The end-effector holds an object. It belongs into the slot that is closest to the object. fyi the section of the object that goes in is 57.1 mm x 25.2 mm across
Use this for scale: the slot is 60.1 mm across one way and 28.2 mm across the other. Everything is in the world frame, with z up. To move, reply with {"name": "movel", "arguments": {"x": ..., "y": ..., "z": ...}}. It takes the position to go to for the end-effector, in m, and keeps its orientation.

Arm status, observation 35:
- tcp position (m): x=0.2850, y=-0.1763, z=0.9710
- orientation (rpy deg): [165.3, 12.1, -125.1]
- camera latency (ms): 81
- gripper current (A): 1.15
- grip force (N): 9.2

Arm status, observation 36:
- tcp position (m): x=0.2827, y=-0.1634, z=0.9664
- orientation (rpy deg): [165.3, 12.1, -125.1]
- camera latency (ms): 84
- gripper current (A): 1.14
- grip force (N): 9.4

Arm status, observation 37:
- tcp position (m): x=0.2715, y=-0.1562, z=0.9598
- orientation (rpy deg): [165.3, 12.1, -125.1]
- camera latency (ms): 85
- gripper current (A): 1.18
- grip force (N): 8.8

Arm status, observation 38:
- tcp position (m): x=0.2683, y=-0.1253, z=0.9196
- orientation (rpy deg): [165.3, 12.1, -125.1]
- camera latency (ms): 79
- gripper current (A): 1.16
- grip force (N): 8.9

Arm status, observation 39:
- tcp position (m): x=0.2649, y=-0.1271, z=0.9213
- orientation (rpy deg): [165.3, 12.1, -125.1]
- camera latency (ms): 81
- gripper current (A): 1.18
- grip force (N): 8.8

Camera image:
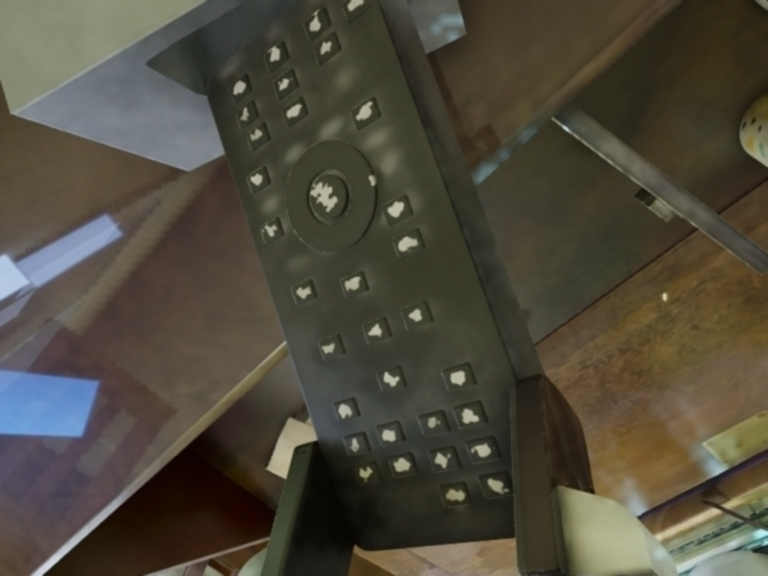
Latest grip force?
8.8 N
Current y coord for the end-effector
-0.1271 m
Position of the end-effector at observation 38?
x=0.2683, y=-0.1253, z=0.9196
